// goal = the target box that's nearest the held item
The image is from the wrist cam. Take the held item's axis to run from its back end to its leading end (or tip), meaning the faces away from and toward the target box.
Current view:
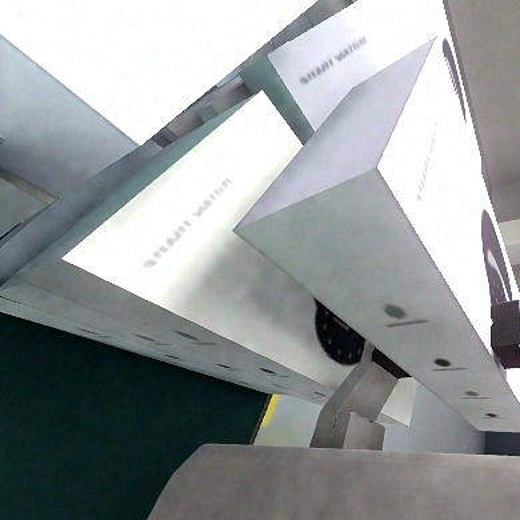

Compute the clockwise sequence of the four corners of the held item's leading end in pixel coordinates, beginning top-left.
(352, 87), (480, 319), (478, 430), (231, 230)
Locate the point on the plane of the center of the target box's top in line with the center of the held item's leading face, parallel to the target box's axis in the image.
(371, 307)
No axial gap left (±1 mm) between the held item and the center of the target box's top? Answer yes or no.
no
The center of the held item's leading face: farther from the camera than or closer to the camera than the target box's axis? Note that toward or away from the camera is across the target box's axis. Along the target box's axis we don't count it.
farther
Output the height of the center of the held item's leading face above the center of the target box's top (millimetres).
35 mm
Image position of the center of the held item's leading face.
(431, 302)
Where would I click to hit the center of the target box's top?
(357, 306)
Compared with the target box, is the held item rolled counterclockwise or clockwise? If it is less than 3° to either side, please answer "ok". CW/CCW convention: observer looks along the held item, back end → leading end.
ok
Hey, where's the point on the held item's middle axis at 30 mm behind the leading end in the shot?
(493, 291)
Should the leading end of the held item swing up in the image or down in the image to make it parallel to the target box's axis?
up
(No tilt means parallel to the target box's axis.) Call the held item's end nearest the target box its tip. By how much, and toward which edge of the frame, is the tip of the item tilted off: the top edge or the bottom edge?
4° toward the bottom edge
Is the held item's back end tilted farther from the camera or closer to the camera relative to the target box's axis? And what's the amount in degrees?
closer, 1°
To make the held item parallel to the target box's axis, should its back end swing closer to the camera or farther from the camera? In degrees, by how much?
farther, 1°
